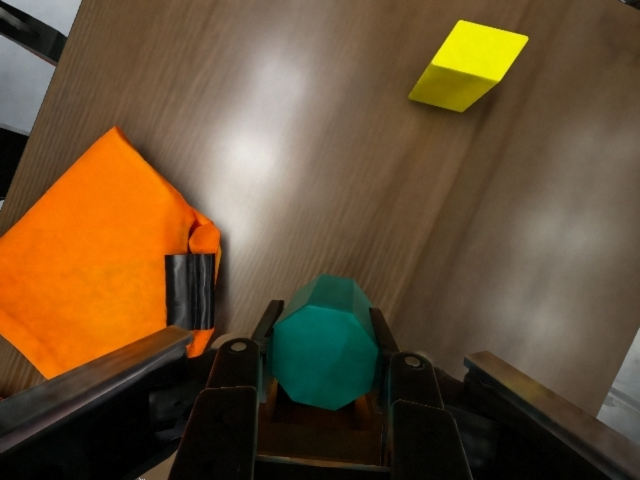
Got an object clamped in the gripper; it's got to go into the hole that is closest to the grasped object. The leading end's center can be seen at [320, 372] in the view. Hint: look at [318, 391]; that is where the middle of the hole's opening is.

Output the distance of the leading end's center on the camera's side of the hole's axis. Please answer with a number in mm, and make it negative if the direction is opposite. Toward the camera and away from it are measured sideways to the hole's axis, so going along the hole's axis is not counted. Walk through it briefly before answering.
Leading end at [320, 372], hole at [318, 391]
Gap along the axis ≈ 11.2 mm
Pushed straight in, it lands at [318, 397]
Its miss has a component of 6.7 px towards the camera
Scale that way ≈ 1.37 px/mm
Offset = 6.7 / 1.37 = 4.9 mm
=> 4.9
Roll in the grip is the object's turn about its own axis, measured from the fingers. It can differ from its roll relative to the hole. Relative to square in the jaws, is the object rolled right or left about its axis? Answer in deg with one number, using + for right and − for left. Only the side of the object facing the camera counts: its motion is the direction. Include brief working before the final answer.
Across its leading end, its midline runs from [299, 367] to [342, 377]
Square in the fingers, that would run from [299, 369] to [342, 375]
So it's rolled about 6° left
=> -6
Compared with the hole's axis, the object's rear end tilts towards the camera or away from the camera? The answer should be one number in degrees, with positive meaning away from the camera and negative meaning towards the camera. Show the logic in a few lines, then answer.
If it were straight, the object would be seen about 62° from end-on
It's seen about 55° from end-on
Its rear end leans 62 - 55 = 7° towards the camera, so its leading end points away from the camera
=> -7
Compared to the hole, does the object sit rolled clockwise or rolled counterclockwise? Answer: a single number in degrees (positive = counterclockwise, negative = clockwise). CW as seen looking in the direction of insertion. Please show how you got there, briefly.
Across its leading end, its midline runs from [299, 367] to [342, 377]
Matched to the hole, that would run from [299, 369] to [342, 375]
So it's rolled about 7° clockwise
=> -7
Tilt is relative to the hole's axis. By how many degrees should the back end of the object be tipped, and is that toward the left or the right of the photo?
3°, toward the left.
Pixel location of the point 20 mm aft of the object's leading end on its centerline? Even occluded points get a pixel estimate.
[327, 329]
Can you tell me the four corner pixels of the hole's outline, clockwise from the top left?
[279, 362], [358, 369], [374, 431], [260, 421]
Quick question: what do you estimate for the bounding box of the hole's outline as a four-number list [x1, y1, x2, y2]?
[260, 362, 374, 431]
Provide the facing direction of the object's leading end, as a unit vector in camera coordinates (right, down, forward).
[-0.14, 0.98, 0.16]
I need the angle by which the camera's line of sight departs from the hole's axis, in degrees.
59
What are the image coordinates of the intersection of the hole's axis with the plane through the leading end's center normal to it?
[320, 366]
